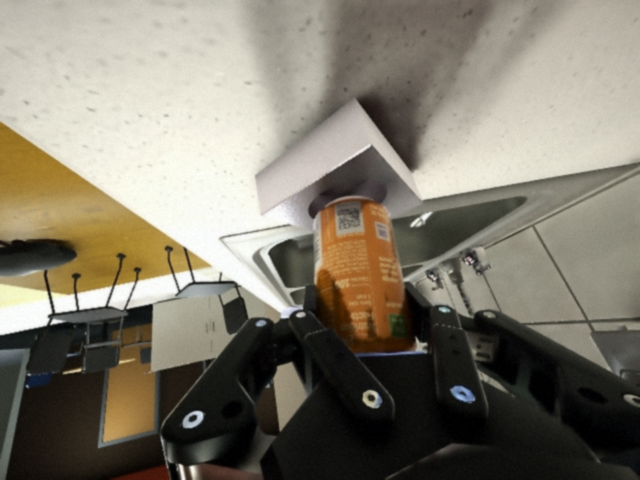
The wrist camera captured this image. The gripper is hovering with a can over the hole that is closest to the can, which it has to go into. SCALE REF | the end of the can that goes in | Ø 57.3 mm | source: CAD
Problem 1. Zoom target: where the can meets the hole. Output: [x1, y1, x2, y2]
[170, 110, 480, 420]
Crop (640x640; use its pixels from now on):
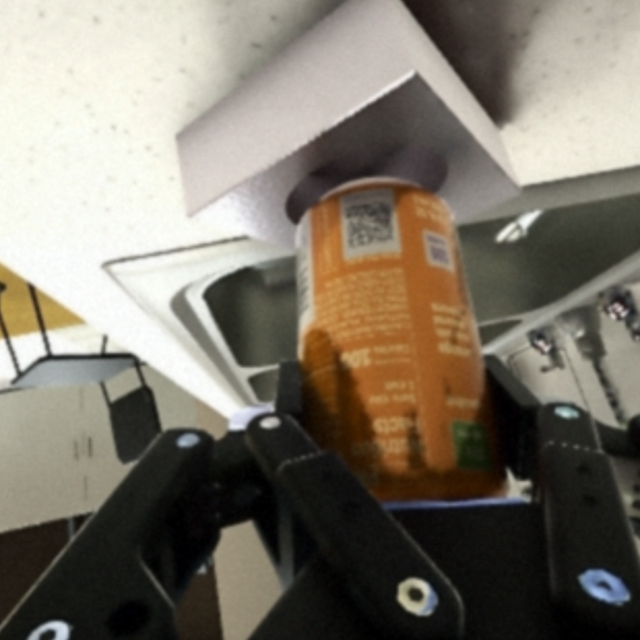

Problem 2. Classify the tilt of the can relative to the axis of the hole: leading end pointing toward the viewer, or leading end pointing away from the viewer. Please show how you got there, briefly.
If it were straight, the can would be seen about 65° from end-on
It's seen about 56° from end-on
Its rear end leans 65 - 56 = 9° toward the viewer, so its leading end points away from the viewer
Answer: away

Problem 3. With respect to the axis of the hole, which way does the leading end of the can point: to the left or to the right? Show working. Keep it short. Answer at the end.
Leading end at (372, 215)
50 mm back along its center line: (386, 342)
If it were straight, that would be at (409, 345)
The difference has a component of 20.6 px to the left
At about 3.05 px/mm, that's 20.6 / 3.05 = 6.8 mm
Its rear end leans asin(6.8 / 50) = 8° that way, so its leading end points to the right
Answer: right

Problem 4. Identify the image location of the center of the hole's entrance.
(366, 194)

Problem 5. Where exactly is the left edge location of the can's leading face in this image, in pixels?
(311, 226)

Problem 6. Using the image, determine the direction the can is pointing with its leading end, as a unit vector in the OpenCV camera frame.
[-0.03, -0.87, 0.48]

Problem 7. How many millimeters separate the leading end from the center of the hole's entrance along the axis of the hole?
6.8 mm

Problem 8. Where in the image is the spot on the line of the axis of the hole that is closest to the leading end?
(370, 210)

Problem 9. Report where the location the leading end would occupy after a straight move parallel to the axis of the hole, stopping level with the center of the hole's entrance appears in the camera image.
(367, 200)

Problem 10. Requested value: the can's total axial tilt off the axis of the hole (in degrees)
13
